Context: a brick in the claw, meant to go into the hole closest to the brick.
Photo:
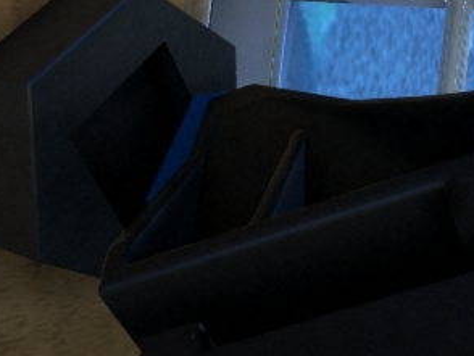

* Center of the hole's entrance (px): (149, 141)
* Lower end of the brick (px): (202, 191)
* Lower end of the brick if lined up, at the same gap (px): (210, 153)
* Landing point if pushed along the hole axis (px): (141, 176)

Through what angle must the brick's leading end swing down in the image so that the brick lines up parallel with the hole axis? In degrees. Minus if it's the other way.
-15

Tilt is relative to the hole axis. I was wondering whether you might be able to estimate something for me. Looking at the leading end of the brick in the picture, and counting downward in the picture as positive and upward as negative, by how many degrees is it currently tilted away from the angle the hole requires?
+15°

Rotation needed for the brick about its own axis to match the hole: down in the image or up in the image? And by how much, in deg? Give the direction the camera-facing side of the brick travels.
Up, 5°

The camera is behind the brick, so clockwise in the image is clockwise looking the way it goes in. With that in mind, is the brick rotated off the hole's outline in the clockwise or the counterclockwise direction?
It's rotated off in the counterclockwise direction.

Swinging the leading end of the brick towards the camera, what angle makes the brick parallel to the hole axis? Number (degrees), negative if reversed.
-7

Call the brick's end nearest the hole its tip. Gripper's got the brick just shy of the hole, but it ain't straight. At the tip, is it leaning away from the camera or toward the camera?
Toward

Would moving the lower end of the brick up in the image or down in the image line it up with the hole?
Up

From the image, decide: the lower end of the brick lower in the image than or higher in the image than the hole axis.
Lower
